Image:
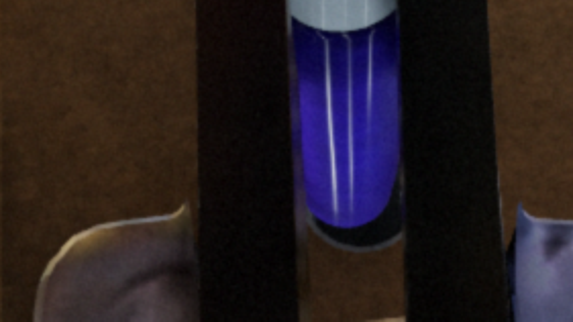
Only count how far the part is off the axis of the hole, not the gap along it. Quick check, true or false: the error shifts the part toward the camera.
True
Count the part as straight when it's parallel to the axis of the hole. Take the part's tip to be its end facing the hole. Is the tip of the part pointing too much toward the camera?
Yes
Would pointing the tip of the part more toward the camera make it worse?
Yes
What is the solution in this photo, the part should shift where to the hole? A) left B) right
B
